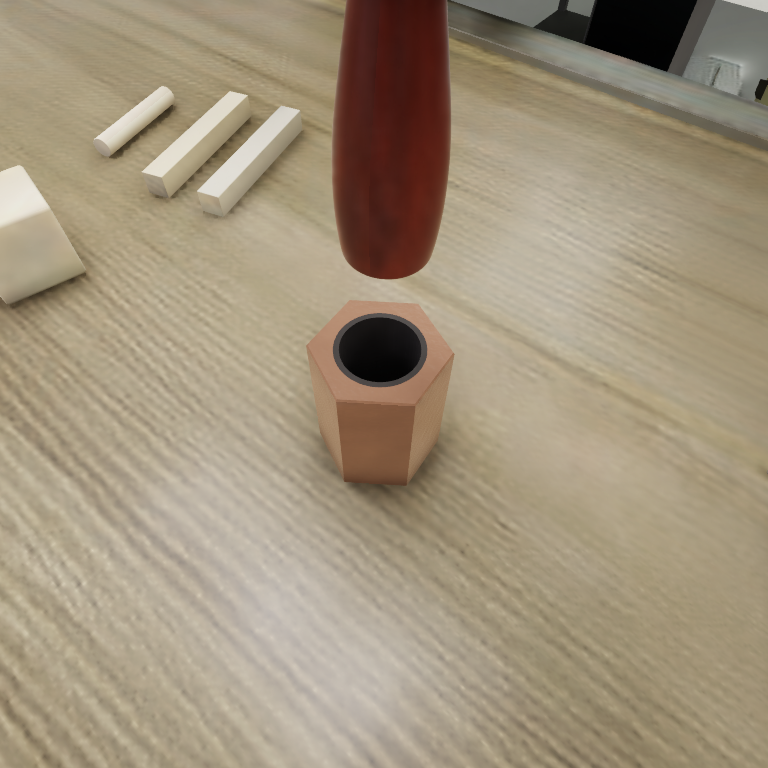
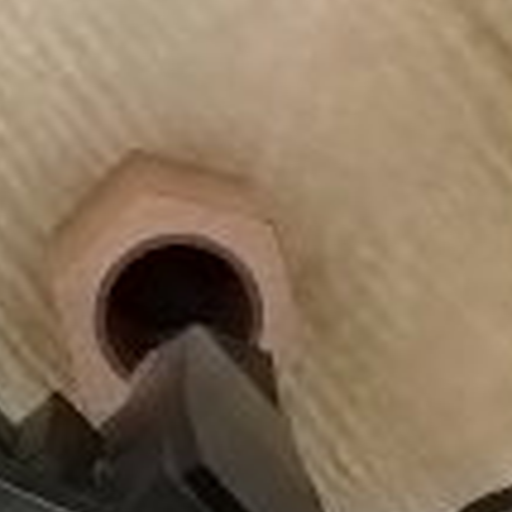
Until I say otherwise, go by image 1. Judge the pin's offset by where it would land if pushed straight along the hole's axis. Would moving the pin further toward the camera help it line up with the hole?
No

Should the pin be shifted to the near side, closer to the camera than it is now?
No

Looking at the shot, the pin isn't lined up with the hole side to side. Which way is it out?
Right
